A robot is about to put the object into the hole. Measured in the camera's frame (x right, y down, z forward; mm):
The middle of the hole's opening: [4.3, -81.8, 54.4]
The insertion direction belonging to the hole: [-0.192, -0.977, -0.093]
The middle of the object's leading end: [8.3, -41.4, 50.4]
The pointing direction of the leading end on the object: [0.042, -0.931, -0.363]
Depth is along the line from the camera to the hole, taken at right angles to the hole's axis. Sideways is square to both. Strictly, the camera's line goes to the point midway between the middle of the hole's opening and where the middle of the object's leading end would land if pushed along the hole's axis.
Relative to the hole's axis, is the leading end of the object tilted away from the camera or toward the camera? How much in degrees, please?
Toward, 12.0°
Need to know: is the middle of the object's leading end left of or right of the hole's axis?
Left
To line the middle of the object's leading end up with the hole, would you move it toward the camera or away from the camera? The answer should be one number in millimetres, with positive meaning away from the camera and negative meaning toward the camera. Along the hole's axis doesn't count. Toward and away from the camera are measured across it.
9
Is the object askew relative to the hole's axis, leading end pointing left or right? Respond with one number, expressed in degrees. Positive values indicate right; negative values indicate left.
17.1
